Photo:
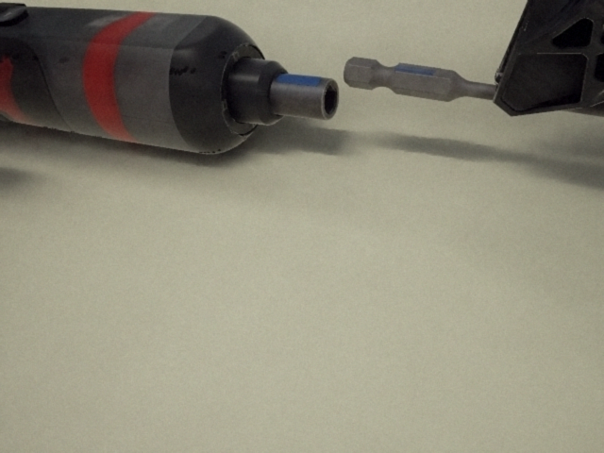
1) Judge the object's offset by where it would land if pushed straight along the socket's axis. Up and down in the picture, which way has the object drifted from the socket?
Up

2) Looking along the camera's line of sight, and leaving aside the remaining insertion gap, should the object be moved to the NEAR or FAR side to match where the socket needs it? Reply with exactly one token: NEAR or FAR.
FAR

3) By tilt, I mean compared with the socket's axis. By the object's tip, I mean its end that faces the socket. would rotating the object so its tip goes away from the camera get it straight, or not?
yes

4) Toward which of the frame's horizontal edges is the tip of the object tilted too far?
Toward the top edge
